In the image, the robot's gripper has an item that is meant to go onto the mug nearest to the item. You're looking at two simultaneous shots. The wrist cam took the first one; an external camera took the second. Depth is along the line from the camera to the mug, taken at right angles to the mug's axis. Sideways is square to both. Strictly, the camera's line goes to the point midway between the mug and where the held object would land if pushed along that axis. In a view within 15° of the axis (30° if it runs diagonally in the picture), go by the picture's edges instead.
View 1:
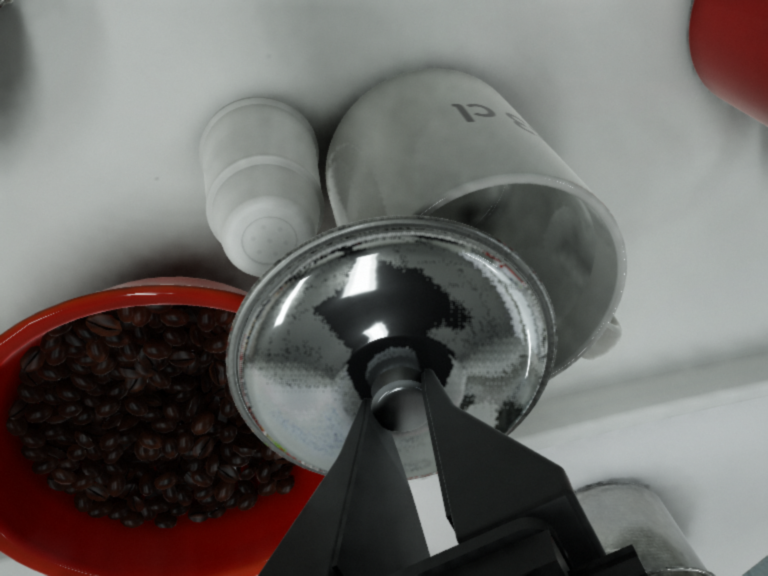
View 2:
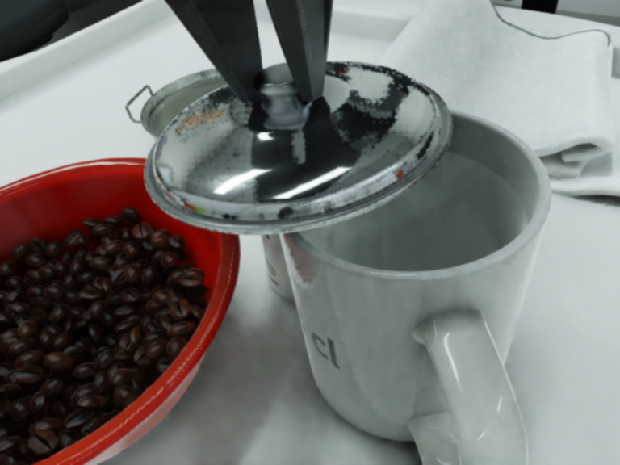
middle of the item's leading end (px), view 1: (394,361)
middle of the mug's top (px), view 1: (500,300)
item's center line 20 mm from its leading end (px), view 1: (403,408)
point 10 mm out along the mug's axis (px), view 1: (511,319)
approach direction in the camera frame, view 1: [-0.19, -0.53, 0.82]
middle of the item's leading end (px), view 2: (294,136)
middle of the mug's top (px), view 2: (405,173)
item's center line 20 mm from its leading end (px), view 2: (281,75)
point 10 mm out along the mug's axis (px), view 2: (406,145)
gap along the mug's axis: 7.9 mm
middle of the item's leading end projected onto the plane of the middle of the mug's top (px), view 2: (297,157)
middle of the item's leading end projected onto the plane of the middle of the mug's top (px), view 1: (389,345)

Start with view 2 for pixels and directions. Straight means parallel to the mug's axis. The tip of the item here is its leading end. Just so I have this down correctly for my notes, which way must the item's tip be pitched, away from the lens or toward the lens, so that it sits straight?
Away

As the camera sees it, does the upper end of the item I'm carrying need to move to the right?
Yes

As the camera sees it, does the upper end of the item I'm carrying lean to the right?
No

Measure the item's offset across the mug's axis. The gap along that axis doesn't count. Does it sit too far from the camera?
Yes.

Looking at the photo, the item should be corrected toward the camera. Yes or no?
Yes

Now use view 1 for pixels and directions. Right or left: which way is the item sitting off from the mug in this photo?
left

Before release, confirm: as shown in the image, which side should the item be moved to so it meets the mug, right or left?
Right
